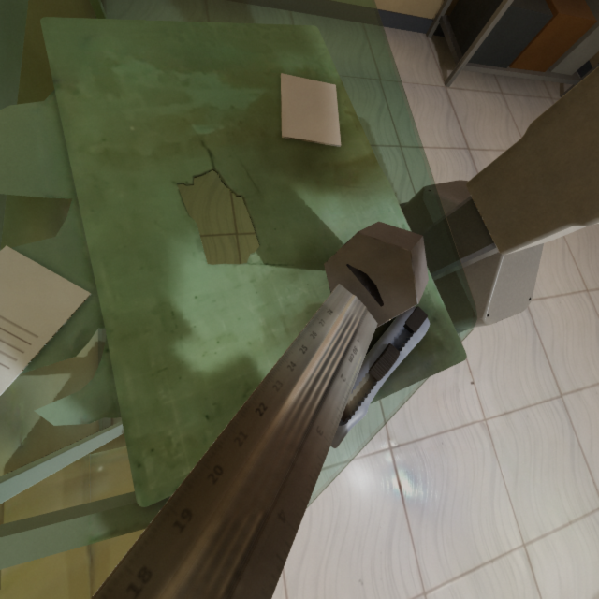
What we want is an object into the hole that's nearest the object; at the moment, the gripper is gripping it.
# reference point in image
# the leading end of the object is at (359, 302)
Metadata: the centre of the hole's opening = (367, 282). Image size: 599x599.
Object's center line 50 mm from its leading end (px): (327, 360)
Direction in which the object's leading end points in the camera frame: [0.44, -0.46, 0.77]
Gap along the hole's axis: 28 mm
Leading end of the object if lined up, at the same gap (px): (351, 298)
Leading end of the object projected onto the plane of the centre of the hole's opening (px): (374, 286)
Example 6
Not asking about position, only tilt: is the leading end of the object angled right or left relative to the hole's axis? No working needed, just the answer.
Left
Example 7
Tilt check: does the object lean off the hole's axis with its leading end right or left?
Left
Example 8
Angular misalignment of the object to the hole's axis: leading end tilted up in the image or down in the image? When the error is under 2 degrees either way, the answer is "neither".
Up
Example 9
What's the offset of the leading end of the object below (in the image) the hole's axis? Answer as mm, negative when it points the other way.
2
